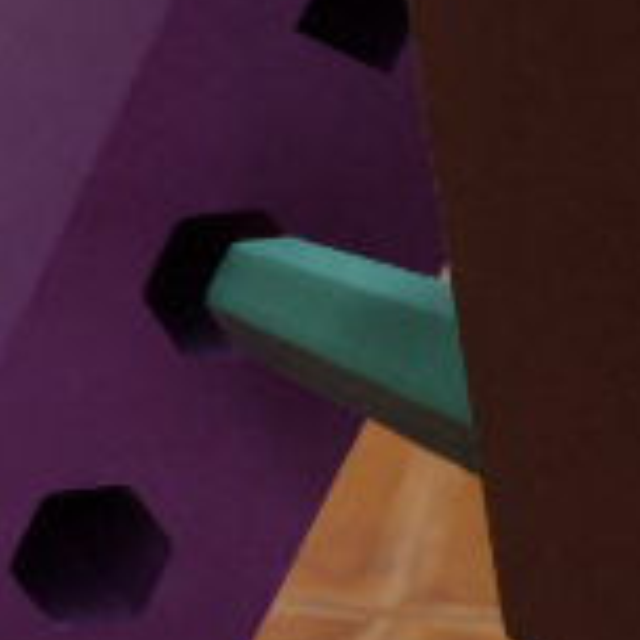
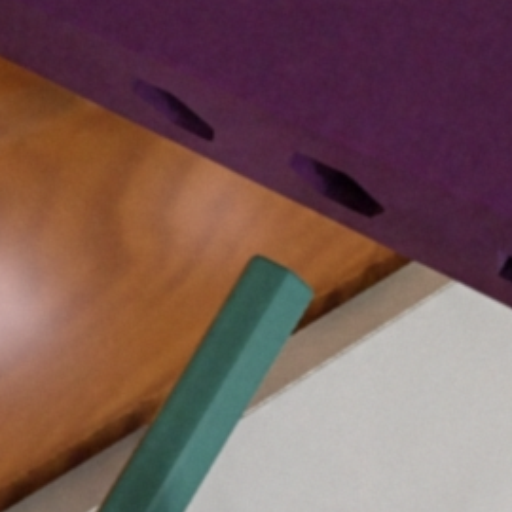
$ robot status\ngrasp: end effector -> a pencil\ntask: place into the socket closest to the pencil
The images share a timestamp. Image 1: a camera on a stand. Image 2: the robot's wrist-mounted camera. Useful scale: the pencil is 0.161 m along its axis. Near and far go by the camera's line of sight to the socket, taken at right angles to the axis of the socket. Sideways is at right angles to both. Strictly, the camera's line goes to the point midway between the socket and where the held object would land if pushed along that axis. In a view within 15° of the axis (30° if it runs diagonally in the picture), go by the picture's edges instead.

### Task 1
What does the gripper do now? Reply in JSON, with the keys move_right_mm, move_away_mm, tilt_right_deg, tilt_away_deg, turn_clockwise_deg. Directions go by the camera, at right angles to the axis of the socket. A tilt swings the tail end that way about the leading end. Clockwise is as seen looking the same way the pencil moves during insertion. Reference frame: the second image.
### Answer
{"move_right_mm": 0.1, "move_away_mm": 2.9, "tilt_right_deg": 0, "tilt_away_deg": 8, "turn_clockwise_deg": 0}
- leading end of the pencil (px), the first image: [264, 293]
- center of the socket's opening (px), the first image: [226, 286]
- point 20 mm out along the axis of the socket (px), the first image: [344, 350]
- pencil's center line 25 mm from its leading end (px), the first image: [408, 351]
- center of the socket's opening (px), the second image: [335, 186]
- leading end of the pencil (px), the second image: [282, 274]
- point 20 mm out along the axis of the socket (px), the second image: [244, 340]
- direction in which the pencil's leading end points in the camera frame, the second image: [0.51, -0.86, 0.03]
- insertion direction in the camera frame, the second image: [0.51, -0.85, -0.10]
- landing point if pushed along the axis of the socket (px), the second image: [337, 180]
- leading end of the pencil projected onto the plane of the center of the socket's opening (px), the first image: [202, 260]

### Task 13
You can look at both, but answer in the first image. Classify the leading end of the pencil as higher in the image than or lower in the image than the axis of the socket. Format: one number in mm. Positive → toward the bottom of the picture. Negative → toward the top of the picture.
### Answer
-1

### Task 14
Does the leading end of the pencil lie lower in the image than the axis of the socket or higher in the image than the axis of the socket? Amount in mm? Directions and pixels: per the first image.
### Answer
higher, 1 mm
